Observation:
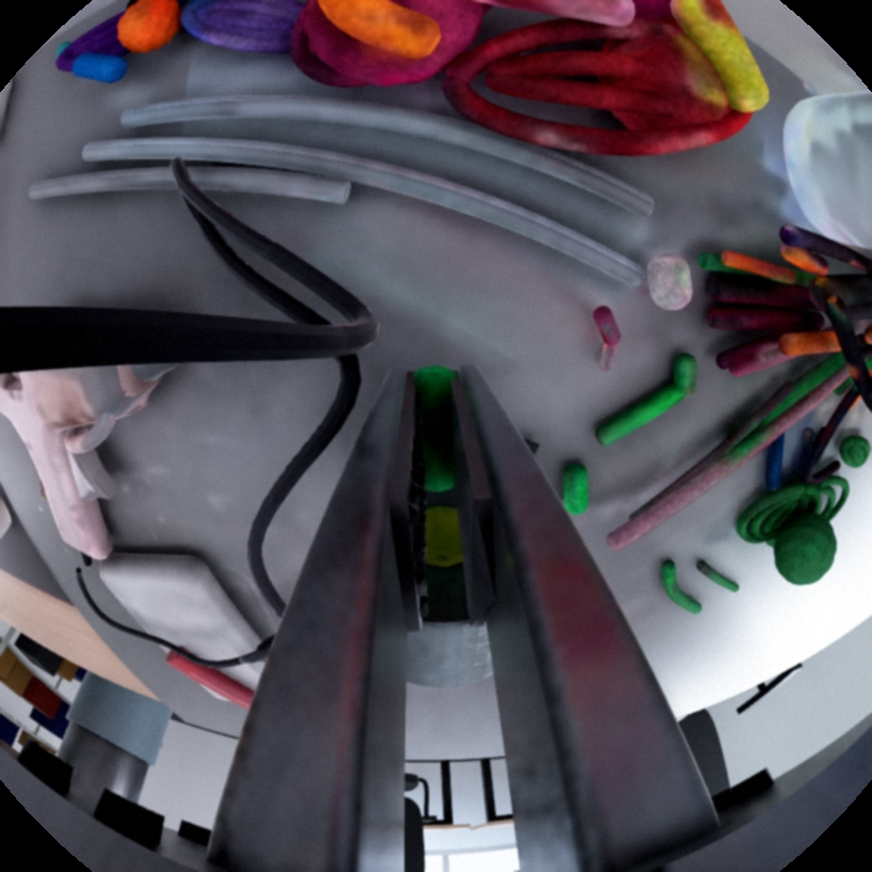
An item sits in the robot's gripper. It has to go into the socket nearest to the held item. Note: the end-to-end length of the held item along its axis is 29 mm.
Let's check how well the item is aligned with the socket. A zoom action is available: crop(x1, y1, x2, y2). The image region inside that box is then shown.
crop(330, 320, 650, 640)
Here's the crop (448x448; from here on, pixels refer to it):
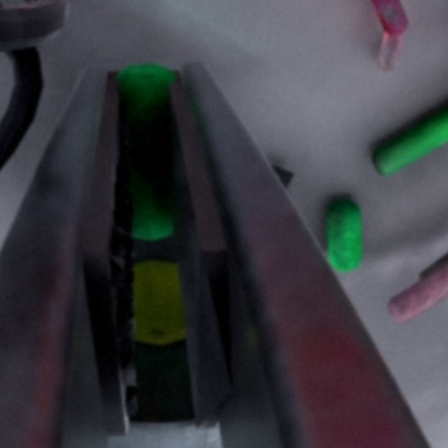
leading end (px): (151,230)
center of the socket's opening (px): (156,299)
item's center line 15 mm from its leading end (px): (147,150)
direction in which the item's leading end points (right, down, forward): [0.04, 0.91, 0.41]
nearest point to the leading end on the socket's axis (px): (155,268)
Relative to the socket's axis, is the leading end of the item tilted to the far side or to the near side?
near side
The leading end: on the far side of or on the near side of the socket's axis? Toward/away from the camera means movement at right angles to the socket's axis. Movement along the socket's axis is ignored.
far side
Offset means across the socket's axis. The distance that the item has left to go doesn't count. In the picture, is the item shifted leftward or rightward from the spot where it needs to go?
It's shifted leftward.
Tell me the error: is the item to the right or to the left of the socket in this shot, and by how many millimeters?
To the left, 0.7 millimeters
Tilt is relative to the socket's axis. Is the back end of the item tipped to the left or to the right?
left
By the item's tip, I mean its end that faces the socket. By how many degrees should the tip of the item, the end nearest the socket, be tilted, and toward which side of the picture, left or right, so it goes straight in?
2° to the left
